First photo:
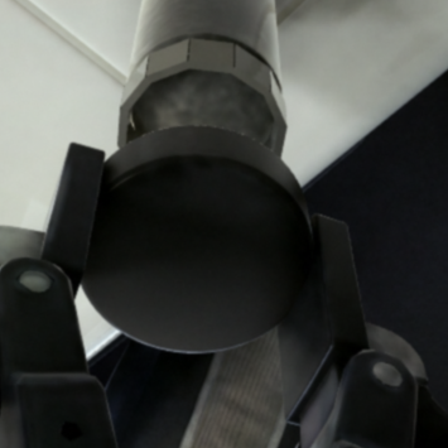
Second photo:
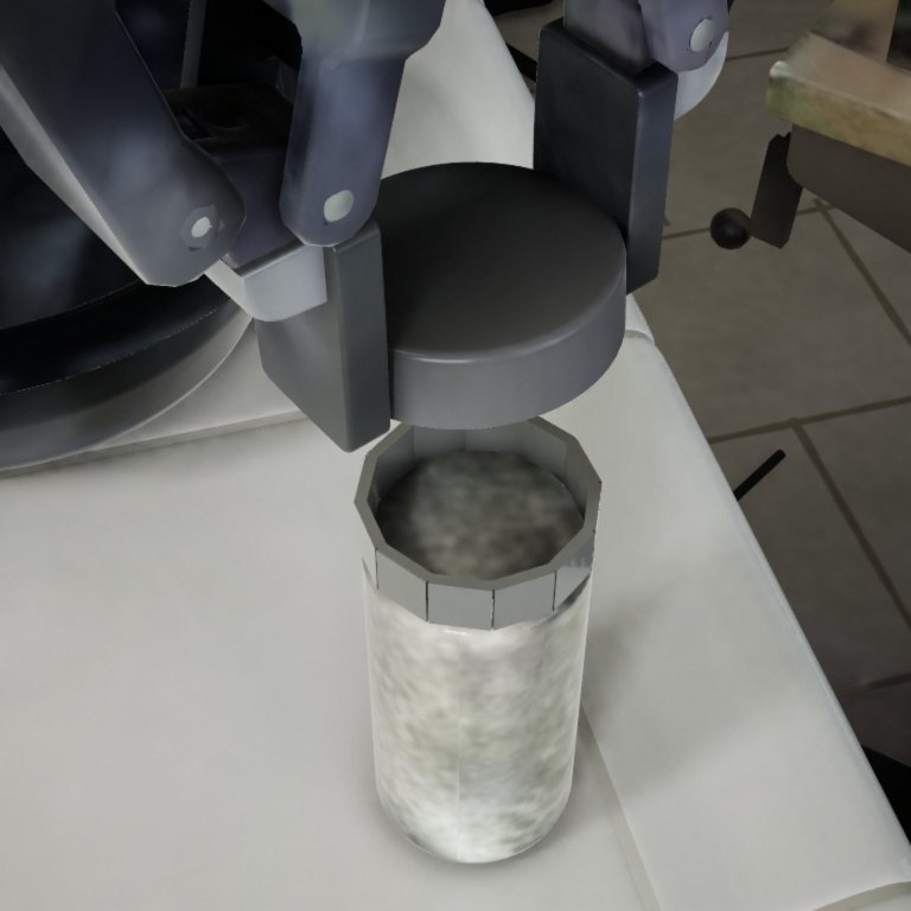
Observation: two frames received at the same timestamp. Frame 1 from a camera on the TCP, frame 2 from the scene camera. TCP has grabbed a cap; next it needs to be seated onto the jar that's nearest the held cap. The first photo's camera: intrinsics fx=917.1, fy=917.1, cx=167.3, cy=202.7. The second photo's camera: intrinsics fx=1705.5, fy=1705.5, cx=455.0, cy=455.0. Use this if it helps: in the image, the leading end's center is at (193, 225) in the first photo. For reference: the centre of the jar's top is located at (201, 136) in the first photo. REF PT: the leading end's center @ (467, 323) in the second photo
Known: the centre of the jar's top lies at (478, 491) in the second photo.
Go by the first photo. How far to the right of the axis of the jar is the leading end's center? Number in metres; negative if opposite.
-0.001
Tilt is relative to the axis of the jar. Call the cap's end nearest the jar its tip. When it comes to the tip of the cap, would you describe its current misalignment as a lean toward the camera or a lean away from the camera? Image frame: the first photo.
Away
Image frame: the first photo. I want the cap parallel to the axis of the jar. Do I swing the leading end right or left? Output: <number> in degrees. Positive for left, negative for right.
-1
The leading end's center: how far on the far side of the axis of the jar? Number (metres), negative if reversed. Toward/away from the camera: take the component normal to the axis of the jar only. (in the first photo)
-0.002
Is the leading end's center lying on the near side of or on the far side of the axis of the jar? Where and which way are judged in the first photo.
near side
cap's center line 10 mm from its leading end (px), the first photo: (193, 254)
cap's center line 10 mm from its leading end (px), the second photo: (463, 268)
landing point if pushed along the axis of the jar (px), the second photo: (466, 487)
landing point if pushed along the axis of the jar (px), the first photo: (199, 129)
